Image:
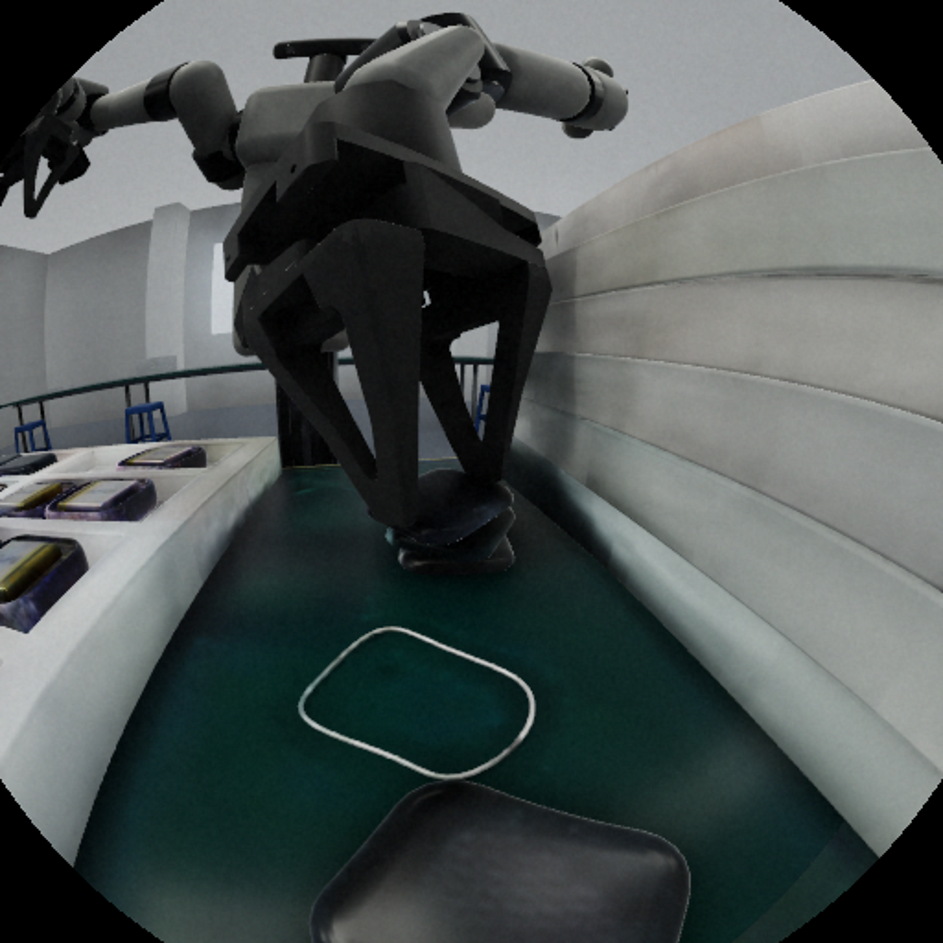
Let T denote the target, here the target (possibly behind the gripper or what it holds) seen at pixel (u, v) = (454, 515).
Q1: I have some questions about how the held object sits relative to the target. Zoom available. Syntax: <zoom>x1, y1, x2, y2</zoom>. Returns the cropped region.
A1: <zoom>260, 420, 550, 710</zoom>
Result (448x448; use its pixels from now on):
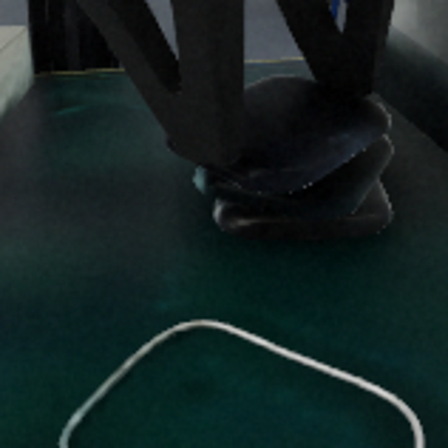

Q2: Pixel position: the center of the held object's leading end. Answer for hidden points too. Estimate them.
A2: (280, 129)

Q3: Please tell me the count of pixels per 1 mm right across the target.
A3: 4.3

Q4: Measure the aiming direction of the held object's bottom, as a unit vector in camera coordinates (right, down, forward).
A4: [-0.04, 0.92, 0.38]

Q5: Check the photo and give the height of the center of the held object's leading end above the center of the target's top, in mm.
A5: 6.3 mm

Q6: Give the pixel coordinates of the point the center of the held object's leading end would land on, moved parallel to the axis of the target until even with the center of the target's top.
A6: (280, 155)

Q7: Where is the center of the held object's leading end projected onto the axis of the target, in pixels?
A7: (300, 122)

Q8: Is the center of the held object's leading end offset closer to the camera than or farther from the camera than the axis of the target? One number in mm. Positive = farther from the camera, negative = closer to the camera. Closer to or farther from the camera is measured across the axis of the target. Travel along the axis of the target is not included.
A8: -4.4

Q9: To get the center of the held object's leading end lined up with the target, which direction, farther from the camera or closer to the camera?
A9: farther

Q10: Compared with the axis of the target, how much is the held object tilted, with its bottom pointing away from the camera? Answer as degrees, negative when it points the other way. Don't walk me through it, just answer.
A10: 4

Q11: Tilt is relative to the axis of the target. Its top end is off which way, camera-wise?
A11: Toward the camera.

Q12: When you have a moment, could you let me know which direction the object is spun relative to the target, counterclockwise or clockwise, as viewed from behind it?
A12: Clockwise

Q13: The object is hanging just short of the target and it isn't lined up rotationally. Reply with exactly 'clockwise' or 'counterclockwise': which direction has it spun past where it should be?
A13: clockwise
